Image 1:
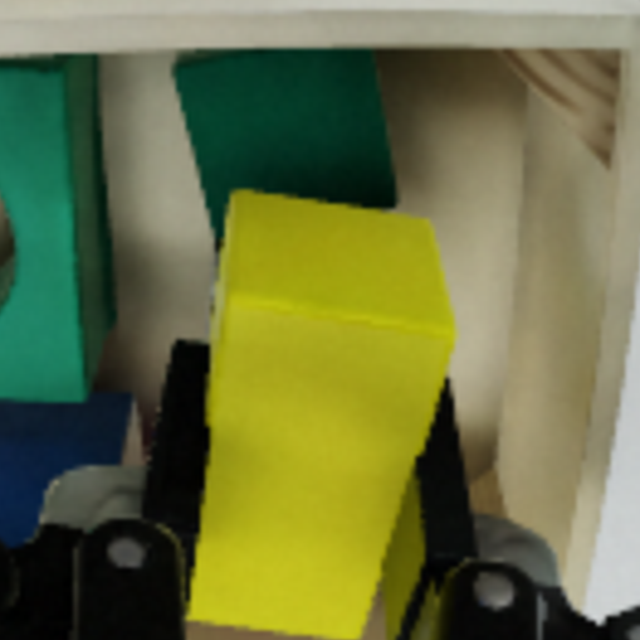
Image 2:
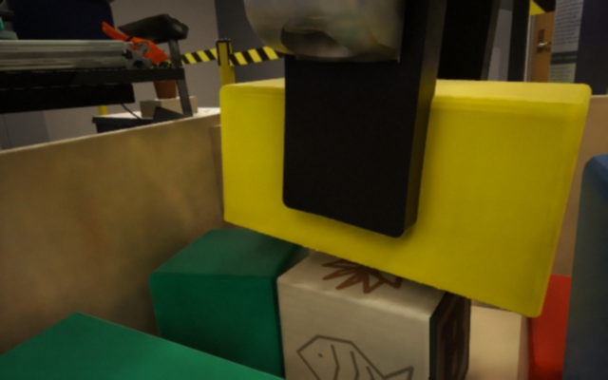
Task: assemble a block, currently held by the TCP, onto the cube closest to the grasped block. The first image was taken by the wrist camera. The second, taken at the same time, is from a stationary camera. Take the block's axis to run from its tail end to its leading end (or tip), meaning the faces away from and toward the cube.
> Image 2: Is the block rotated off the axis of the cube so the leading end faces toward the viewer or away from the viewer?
Away
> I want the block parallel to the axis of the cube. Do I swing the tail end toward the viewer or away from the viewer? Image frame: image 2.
Away
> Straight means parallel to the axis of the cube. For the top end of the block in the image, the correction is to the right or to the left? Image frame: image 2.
left
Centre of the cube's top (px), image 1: [297, 345]
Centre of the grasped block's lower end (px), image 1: [299, 368]
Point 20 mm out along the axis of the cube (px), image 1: [298, 415]
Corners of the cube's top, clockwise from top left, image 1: [212, 247], [410, 272], [375, 433], [192, 412]
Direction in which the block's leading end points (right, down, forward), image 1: [0.03, -0.54, 0.84]
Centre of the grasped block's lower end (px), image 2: [380, 231]
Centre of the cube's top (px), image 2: [378, 261]
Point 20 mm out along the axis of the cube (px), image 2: [376, 166]
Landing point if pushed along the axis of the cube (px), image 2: [380, 261]
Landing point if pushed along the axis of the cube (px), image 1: [299, 347]
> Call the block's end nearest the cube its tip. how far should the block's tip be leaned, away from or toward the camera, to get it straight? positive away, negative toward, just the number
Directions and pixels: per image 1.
+5°
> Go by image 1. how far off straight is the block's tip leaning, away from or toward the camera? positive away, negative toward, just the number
-5°
